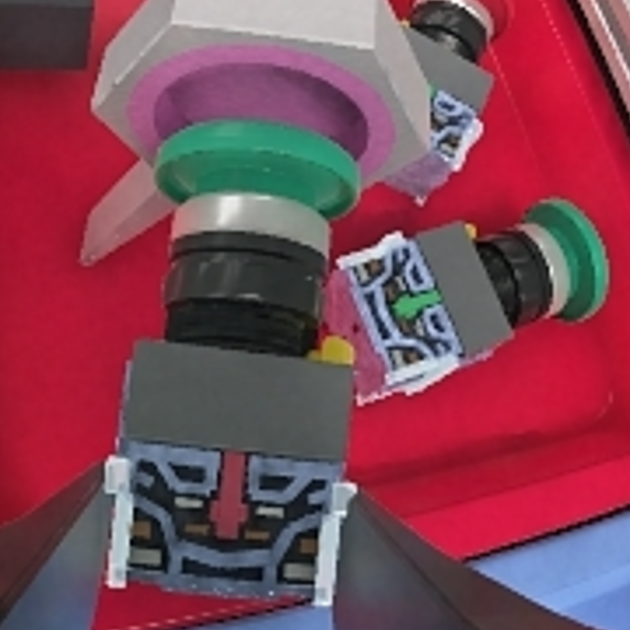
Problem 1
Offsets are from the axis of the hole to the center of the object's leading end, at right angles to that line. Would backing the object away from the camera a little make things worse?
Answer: Yes

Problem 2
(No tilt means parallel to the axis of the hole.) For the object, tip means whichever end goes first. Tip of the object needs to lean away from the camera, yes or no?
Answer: Yes

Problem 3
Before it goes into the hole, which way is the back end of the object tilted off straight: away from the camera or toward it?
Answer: The back end is tilted 8° away from the camera.
